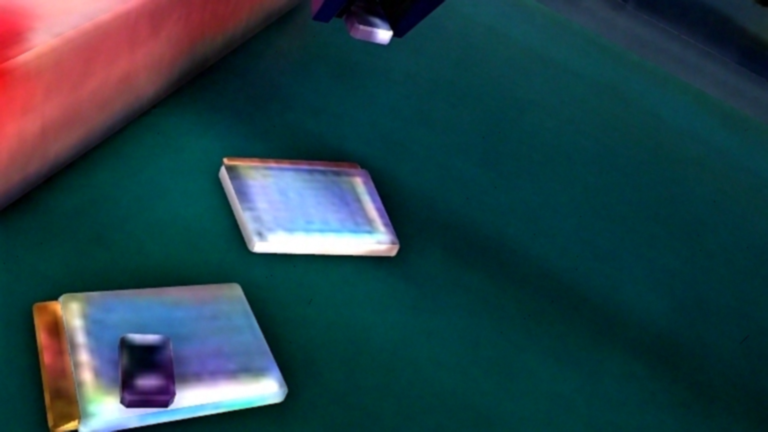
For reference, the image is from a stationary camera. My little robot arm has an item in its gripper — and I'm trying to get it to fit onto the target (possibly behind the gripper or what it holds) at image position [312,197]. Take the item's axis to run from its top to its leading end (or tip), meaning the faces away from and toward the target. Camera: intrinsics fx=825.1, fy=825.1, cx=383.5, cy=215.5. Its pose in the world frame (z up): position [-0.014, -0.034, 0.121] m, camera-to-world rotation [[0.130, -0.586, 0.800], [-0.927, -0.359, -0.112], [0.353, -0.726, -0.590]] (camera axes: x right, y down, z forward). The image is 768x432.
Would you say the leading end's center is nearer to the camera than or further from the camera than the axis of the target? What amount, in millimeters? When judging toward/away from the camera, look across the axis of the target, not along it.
3 mm further

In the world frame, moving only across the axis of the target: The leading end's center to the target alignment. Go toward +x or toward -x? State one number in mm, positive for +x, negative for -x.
-3

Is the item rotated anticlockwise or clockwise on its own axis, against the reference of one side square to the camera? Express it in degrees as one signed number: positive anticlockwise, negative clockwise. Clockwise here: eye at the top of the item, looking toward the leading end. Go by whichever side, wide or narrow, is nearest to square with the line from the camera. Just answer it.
24

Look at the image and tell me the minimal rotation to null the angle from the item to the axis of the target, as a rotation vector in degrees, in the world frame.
[0, 0, 0]

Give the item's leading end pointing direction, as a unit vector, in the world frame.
[0.01, 0.00, -1.00]

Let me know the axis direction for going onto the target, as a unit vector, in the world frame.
[0.00, 0.00, -1.00]

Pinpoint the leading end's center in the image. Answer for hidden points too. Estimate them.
[363, 23]

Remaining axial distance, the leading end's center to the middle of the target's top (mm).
44 mm

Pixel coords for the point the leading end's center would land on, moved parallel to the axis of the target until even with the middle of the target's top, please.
[300, 183]
